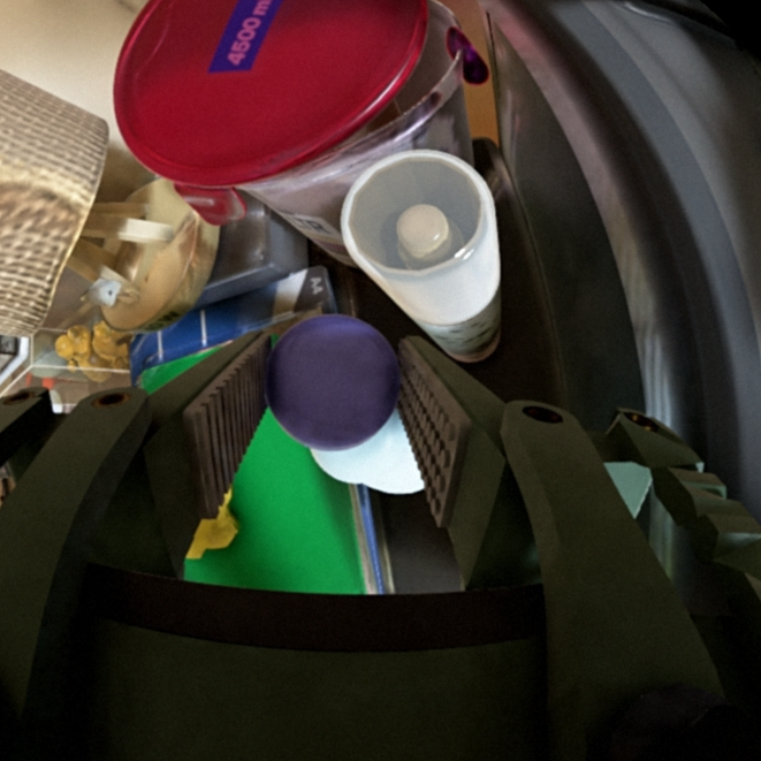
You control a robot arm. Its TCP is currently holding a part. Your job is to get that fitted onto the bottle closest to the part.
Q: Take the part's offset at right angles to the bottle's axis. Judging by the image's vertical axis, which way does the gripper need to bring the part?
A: Down

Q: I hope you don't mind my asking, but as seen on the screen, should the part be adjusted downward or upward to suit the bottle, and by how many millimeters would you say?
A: Downward, 15 mm

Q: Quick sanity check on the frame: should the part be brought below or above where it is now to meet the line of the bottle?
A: Below

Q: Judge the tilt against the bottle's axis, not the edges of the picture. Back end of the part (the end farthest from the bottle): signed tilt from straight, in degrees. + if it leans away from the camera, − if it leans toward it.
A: -26°

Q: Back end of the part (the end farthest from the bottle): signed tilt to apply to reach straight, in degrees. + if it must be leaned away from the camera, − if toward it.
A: 26°

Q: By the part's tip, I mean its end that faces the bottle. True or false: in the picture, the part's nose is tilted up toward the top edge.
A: False

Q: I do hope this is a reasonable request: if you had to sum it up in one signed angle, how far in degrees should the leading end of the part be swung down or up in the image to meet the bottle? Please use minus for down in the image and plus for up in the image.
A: +12°

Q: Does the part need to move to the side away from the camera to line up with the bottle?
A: No

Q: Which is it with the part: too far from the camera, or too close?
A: Too far from the camera, 3 mm.
